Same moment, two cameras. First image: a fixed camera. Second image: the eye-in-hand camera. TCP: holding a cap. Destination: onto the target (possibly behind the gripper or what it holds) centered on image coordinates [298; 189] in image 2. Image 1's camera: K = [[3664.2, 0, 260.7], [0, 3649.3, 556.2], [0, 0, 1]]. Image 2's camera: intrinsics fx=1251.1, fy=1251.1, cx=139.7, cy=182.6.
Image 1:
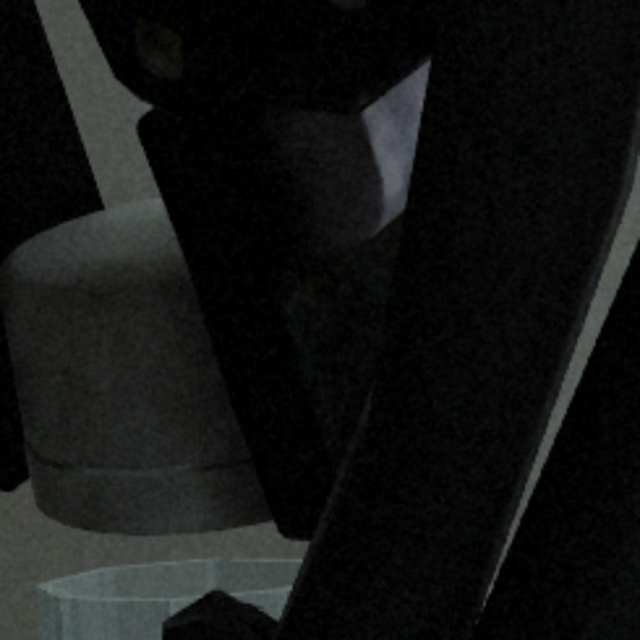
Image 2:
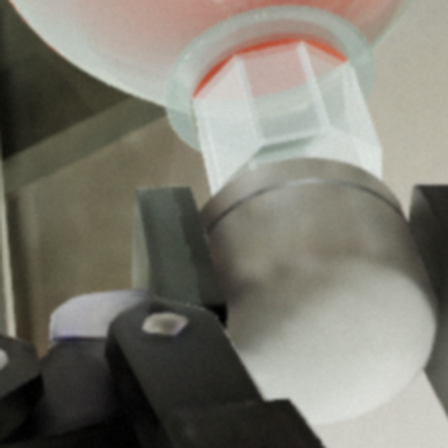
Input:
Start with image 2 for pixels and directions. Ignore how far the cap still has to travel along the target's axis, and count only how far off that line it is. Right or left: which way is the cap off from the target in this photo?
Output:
It's off to the left.

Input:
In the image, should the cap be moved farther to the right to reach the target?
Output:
Yes

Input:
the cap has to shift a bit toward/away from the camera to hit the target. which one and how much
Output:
toward, 1.7 mm

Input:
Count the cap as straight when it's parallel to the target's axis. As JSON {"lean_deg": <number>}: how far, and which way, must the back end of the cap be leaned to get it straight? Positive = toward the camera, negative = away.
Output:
{"lean_deg": -13}
